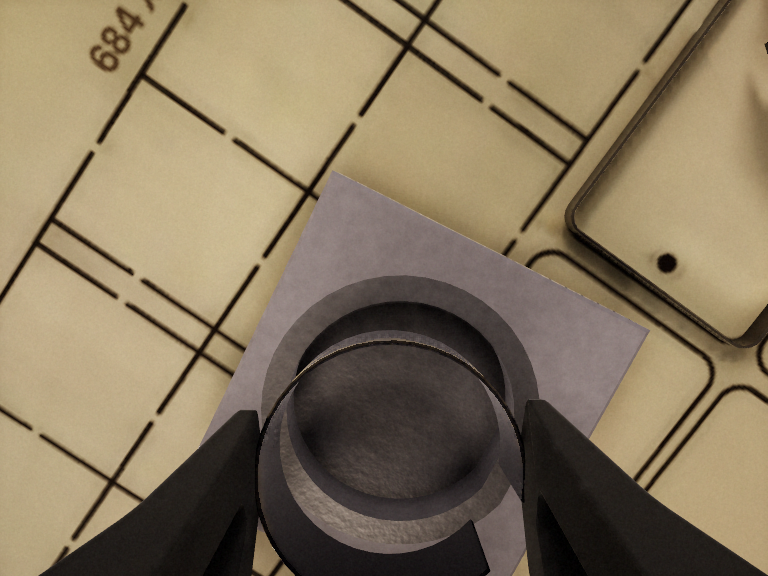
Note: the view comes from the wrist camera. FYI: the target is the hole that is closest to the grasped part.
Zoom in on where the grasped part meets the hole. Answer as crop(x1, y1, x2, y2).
crop(170, 106, 640, 576)
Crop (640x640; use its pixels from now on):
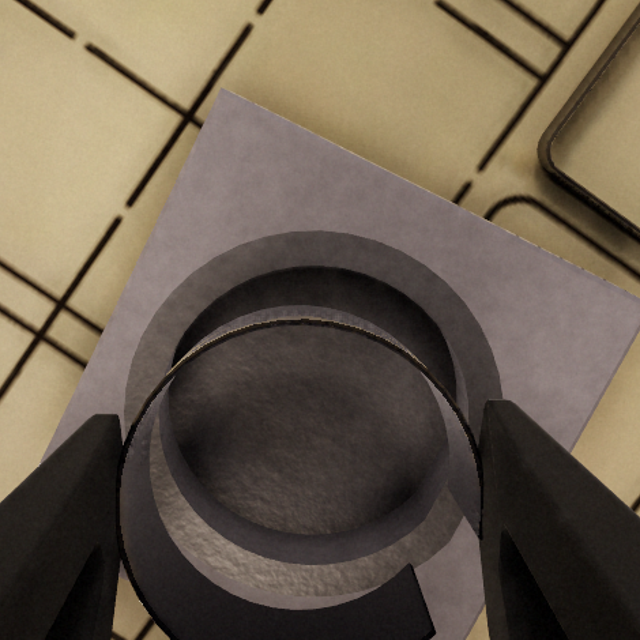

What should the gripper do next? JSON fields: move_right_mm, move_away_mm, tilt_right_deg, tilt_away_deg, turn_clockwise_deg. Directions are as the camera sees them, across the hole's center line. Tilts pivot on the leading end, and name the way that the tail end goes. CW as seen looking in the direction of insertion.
{"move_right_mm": 2.2, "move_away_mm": -2.7, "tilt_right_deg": 0, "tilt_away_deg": 7, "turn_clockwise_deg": 0}
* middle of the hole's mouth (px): [313, 418]
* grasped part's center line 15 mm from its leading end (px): [299, 488]
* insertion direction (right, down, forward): [0.01, -0.14, 0.99]
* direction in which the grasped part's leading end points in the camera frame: [0.00, -0.01, 1.00]
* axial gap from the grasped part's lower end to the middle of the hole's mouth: 10.0 mm
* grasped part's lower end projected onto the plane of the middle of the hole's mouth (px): [299, 436]
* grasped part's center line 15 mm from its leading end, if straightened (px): [299, 502]
